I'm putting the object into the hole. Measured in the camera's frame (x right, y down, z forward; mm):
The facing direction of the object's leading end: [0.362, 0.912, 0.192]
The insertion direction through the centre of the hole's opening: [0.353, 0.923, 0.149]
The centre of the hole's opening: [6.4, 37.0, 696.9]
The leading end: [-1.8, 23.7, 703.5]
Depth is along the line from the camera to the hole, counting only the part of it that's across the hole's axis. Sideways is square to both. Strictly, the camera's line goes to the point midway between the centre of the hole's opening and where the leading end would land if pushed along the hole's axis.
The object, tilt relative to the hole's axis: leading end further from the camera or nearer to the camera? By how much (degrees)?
further, 2°
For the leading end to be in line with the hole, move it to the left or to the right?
right
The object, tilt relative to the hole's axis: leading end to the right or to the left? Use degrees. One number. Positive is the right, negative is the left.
1
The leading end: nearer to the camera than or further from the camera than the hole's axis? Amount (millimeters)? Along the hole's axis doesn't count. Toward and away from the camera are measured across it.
further, 8.8 mm
